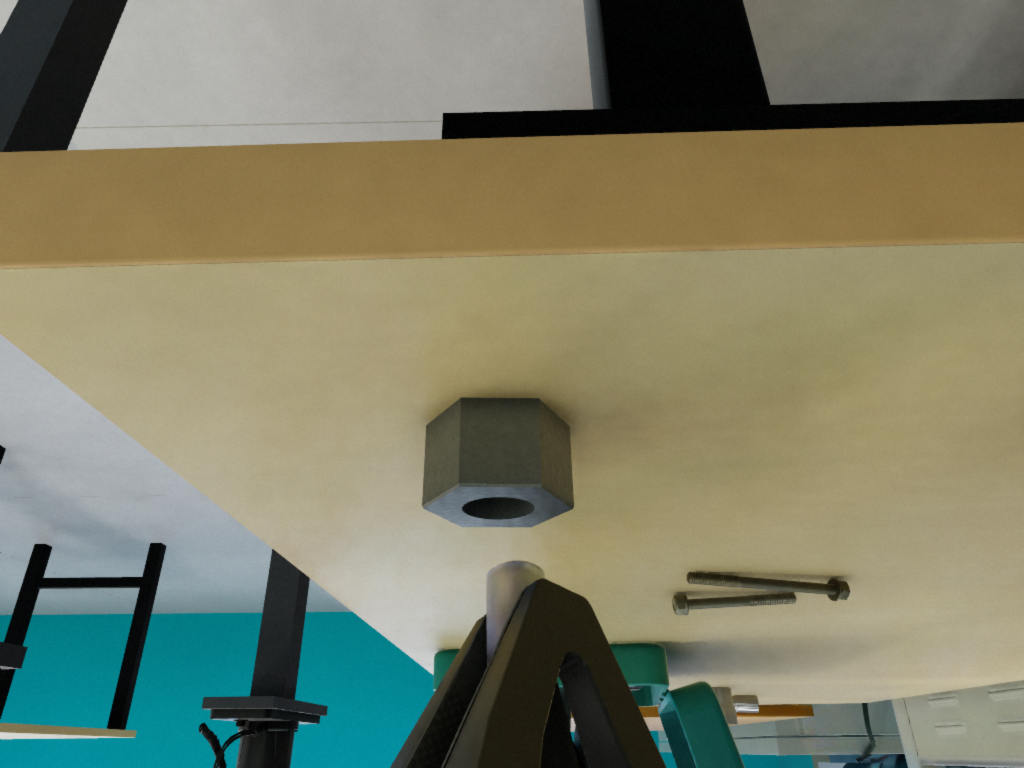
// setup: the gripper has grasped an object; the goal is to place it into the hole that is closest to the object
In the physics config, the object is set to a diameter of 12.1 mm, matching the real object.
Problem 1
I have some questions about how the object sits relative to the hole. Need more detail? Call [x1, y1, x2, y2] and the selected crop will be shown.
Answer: [420, 470, 630, 680]
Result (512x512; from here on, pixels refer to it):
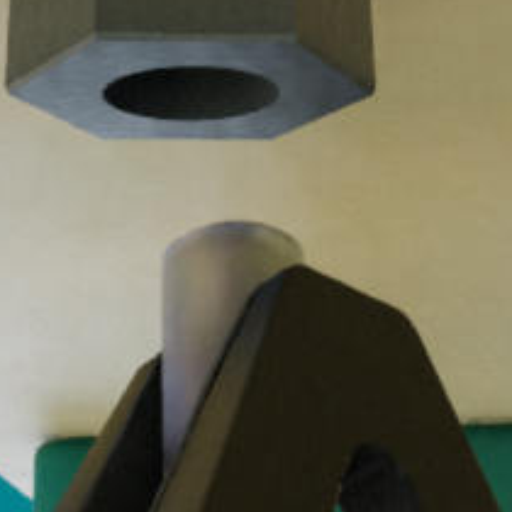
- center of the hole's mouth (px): (191, 94)
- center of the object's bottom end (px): (232, 254)
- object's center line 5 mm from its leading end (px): (234, 308)
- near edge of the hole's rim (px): (189, 65)
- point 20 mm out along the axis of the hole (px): (191, 335)
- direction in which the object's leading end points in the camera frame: [-0.04, -0.70, 0.71]
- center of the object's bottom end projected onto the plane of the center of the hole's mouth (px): (230, 110)
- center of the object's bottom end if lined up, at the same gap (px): (191, 241)
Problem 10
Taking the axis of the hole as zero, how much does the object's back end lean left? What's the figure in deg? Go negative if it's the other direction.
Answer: -1.4
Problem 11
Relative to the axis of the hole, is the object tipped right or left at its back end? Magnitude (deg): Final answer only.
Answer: right, 1.4 degrees
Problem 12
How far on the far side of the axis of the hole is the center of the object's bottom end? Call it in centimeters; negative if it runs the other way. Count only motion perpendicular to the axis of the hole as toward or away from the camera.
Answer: 0.46
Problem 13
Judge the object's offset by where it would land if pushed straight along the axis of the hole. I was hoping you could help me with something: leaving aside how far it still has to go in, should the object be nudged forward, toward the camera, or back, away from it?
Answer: forward
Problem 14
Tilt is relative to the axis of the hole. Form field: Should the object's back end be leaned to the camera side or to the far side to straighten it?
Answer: The back end should be leaned 17.3° to the far side.
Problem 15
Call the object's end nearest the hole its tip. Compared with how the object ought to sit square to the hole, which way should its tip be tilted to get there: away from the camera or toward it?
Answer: Toward it
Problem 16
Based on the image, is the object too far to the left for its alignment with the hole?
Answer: No
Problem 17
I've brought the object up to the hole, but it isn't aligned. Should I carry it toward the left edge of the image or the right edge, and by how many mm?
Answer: The left edge, 3.4 mm
